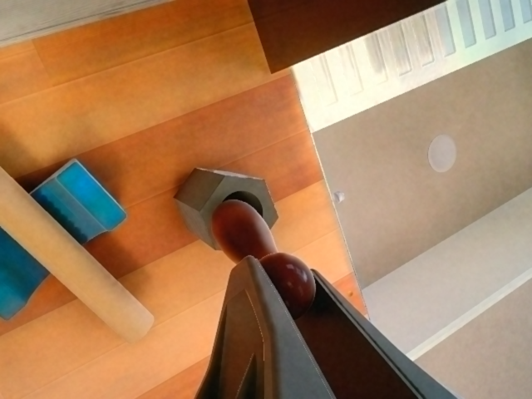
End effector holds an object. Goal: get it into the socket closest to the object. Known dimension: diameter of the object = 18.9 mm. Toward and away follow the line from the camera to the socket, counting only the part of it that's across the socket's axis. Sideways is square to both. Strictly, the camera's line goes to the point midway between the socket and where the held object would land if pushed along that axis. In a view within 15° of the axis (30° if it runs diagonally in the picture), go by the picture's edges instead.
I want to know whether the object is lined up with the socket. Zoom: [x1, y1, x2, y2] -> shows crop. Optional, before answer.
[150, 80, 360, 290]
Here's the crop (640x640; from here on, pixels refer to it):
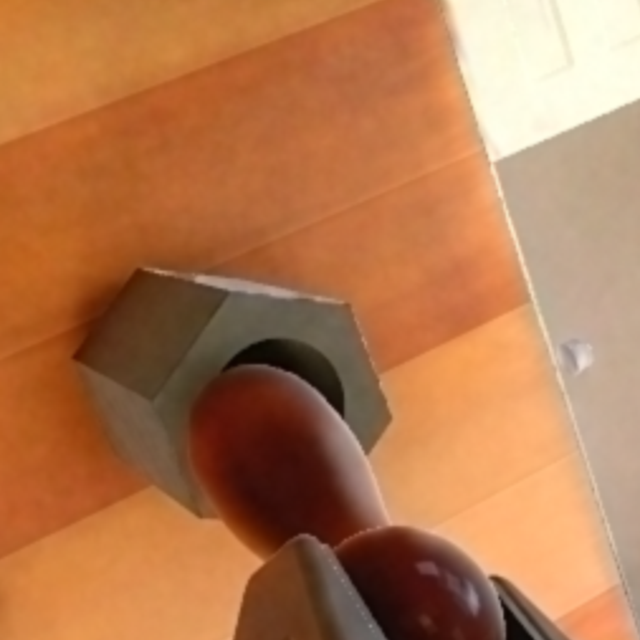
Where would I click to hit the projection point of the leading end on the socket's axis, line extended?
(288, 415)
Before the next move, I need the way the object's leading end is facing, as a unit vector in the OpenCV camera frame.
[-0.28, -0.24, 0.93]
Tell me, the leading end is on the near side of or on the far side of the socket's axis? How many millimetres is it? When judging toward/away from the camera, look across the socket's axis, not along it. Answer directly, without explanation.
near side, 4 mm
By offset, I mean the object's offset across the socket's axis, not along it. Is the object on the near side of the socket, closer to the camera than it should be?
Yes
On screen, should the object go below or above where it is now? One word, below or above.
above
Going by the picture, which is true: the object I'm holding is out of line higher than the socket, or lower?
lower
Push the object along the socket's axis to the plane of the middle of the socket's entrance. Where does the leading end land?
(239, 420)
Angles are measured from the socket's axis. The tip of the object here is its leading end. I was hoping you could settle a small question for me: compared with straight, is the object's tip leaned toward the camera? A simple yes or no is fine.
No
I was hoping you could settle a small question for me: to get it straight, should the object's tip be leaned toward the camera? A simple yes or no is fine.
Yes
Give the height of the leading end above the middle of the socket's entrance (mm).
4 mm
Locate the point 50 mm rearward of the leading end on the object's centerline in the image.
(357, 571)
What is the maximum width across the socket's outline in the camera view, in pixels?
147 px
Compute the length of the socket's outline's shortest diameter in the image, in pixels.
134 px
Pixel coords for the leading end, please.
(249, 425)
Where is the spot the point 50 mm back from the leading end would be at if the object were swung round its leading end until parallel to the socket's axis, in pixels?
(424, 510)
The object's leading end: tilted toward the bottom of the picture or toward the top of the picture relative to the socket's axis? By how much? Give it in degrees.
up, 9°
